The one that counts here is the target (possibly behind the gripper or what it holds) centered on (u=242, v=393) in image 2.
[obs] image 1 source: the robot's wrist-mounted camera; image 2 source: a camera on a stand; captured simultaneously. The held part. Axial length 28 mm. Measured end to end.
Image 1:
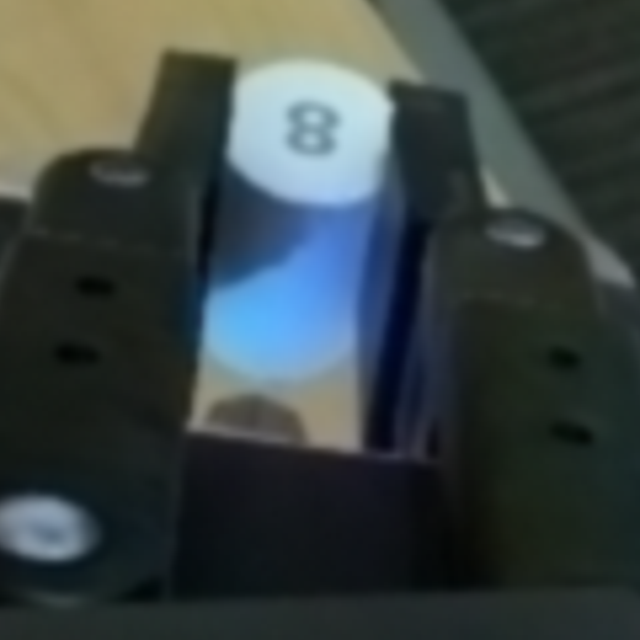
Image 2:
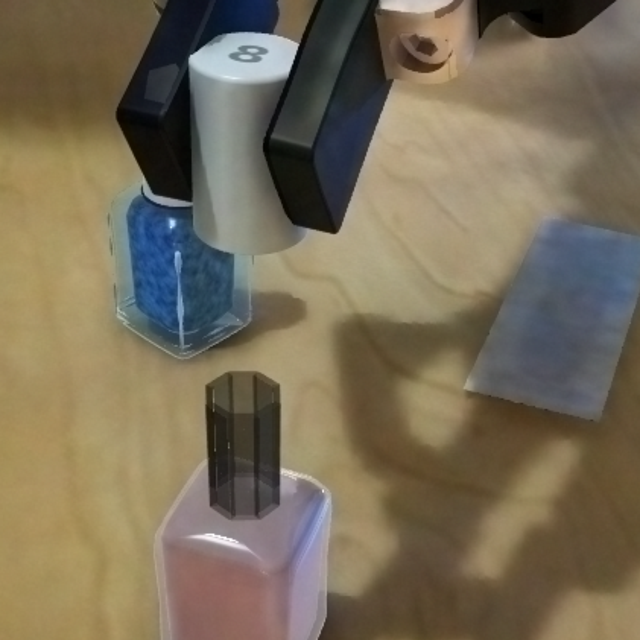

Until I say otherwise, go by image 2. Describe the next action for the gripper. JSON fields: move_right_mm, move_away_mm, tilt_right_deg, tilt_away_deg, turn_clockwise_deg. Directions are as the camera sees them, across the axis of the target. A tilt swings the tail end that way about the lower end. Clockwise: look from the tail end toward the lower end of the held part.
{"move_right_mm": -1.6, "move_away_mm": -2.6, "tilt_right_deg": 0, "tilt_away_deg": -1, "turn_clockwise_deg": 0}
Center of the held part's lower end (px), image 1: [275, 304]
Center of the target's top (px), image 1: [252, 442]
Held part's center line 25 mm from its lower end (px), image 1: [308, 147]
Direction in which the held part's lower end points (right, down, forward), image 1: [-0.09, 0.61, 0.79]
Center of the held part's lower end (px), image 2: [251, 226]
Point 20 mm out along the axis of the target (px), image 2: [241, 295]
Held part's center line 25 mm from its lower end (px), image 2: [249, 70]
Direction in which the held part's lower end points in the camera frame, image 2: [-0.05, 0.77, 0.63]
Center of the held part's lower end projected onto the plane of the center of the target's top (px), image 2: [252, 384]
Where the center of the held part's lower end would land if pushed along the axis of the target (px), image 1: [246, 464]
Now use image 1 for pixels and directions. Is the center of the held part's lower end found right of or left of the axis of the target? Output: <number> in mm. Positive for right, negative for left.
0
